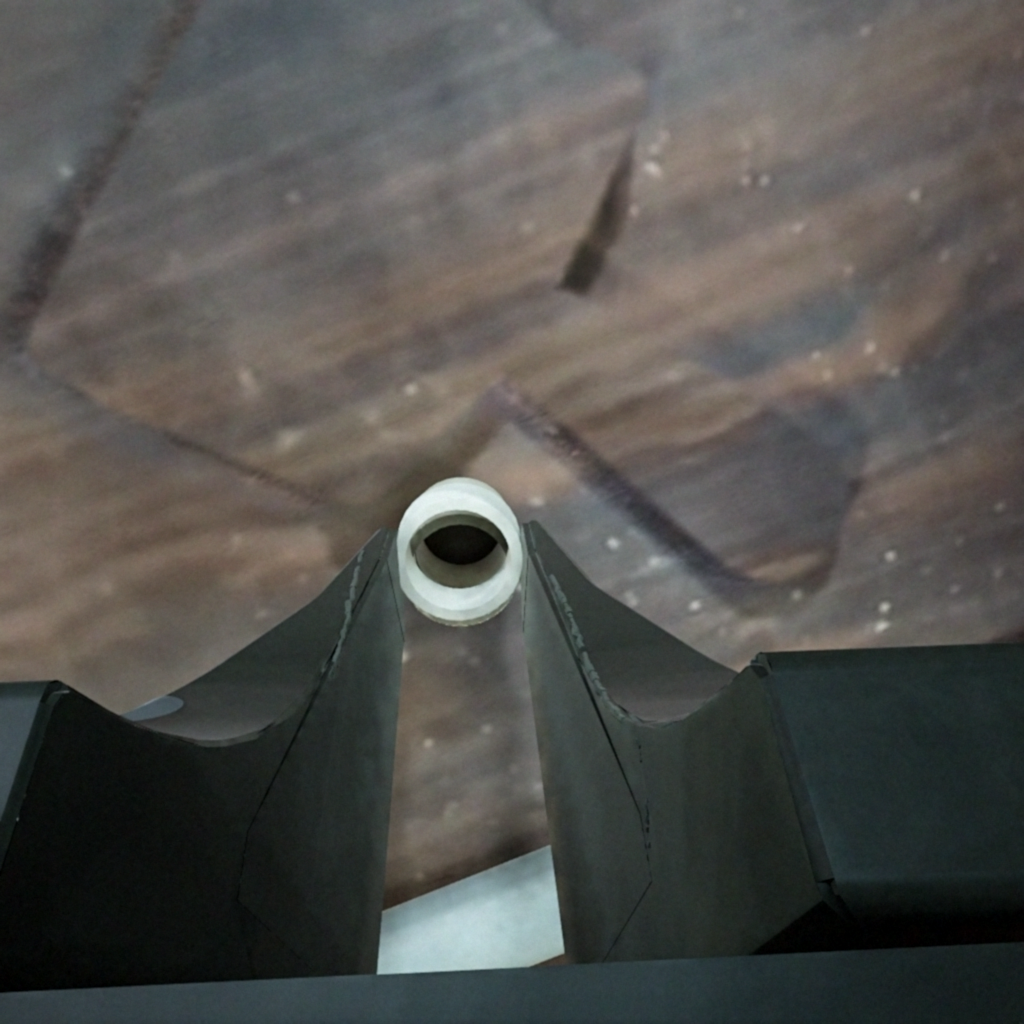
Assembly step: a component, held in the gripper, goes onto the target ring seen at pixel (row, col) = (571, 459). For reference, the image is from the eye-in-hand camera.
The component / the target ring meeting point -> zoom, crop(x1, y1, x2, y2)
crop(300, 410, 610, 720)
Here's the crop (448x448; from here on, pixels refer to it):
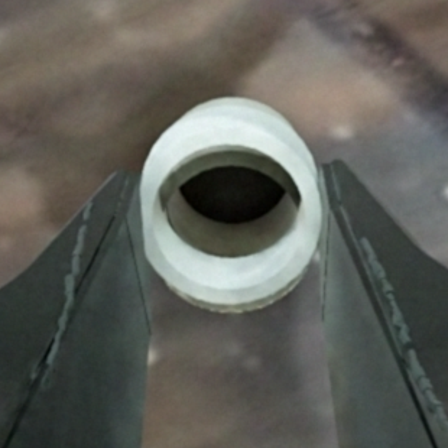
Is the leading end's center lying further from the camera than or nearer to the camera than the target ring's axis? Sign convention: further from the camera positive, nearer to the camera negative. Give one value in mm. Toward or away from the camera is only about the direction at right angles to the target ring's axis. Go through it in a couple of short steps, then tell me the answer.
Leading end at (230, 191), target ring at (231, 232)
Gap along the axis ≈ 2.3 mm
Pushed straight on, it lands at (230, 185)
Its miss has a component of 46.9 px nearer to the camera
Scale that way ≈ 7.82 px/mm
Offset = 46.9 / 7.82 = 6.0 mm
So: -6.0
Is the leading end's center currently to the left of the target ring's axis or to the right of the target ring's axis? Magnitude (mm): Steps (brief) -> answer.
Leading end at (230, 191), target ring at (231, 232)
Gap along the axis ≈ 2.3 mm
Pushed straight on, it lands at (230, 185)
Its miss has a component of 2.4 px to the left
Scale that way ≈ 8.21 px/mm
Offset = 2.4 / 8.21 = 0.3 mm
So: 0.3 mm left
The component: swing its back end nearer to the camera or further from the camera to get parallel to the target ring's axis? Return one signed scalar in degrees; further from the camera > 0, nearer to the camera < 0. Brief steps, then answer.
Leading end at (230, 191)
10 mm back along its center line: (228, 217)
If it were straight, that would be at (229, 216)
The difference has a component of 0.5 px further from the camera
At about 8.48 px/mm, that's 0.5 / 8.48 = 0.1 mm
Its back end leans asin(0.1 / 10) = 1° that way, so its leading end points nearer to the camera
So: -1
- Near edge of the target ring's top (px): (234, 148)
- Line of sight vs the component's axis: 17 degrees
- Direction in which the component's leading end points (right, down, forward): [-0.04, -0.26, 0.96]
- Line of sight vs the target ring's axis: 19 degrees
